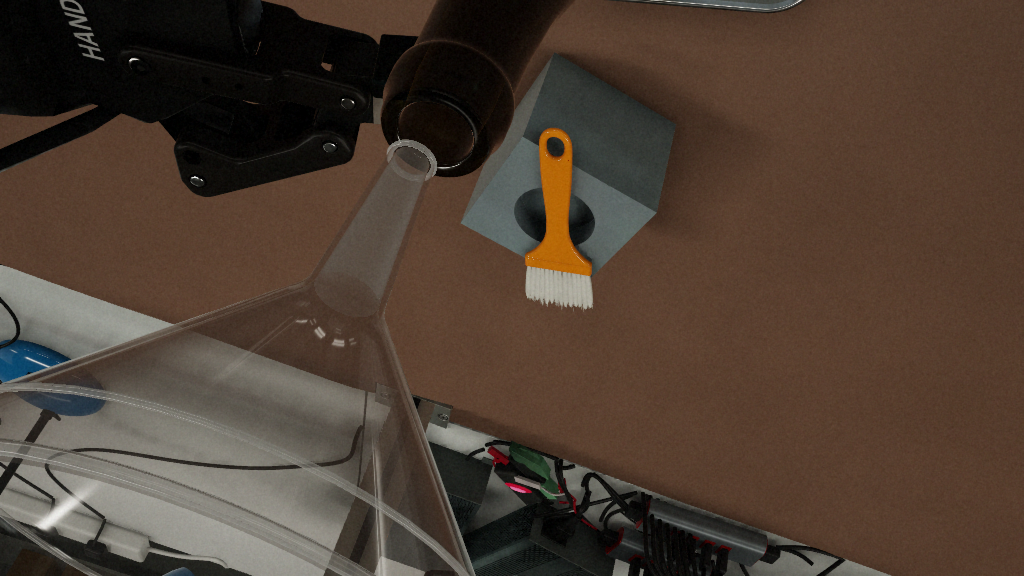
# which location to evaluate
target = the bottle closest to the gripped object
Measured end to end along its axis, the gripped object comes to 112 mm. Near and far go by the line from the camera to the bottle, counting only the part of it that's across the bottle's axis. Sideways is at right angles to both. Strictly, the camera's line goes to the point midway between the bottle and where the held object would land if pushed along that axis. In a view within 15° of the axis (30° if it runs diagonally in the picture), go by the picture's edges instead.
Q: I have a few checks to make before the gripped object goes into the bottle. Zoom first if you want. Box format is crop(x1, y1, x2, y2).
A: crop(290, 0, 610, 320)
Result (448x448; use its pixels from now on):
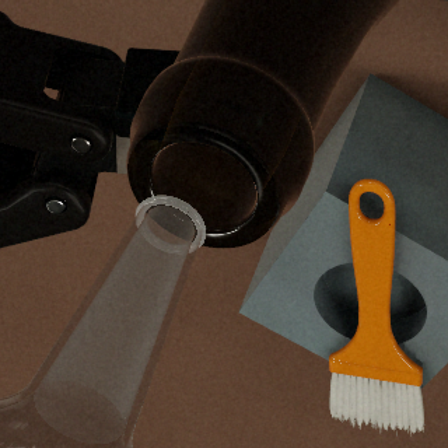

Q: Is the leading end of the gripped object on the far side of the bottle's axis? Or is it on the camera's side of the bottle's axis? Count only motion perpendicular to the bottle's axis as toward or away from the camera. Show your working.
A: Leading end at (172, 221), bottle at (202, 189)
Gap along the axis ≈ 14.3 mm
Pushed straight in, it lands at (198, 167)
Its miss has a component of 18.2 px towards the camera
Scale that way ≈ 4.09 px/mm
Offset = 18.2 / 4.09 = 4.4 mm
Final answer: camera's side
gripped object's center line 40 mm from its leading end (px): (84, 398)
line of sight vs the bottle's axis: 45 degrees
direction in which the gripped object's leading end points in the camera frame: [0.26, -0.74, 0.62]
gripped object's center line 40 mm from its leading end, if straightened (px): (86, 400)
